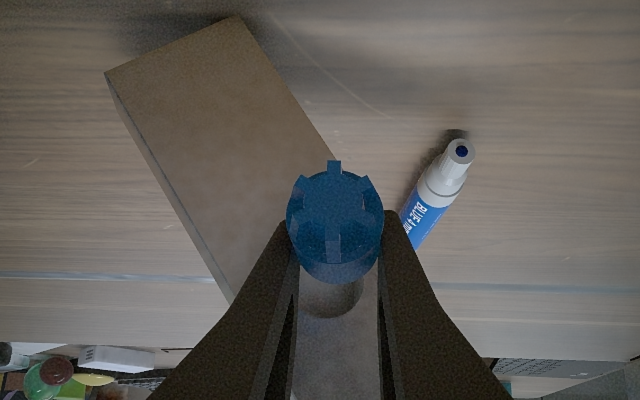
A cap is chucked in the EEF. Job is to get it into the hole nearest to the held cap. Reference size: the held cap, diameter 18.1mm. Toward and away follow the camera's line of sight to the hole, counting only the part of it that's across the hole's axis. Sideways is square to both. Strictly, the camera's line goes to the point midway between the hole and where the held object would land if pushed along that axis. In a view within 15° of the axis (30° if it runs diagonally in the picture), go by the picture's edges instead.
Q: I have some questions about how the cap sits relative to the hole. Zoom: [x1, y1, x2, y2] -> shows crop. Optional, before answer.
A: [180, 160, 410, 390]
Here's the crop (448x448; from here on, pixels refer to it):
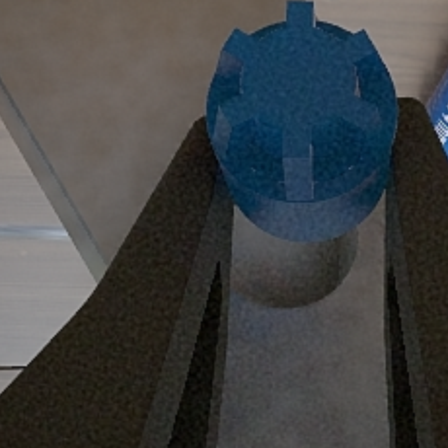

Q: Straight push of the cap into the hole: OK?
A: Not yet. Swing the cap's tail end 7° to the right and 6° further from the camera, pivoting on its leading end. Then guide it straight in.
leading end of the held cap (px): (306, 162)
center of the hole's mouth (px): (282, 232)
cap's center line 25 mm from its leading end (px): (299, 90)
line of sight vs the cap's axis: 15°
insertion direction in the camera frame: [-0.10, 0.37, 0.92]
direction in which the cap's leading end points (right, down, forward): [0.05, 0.32, 0.95]
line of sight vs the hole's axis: 17°
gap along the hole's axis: 2.8 cm
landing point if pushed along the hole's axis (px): (280, 230)
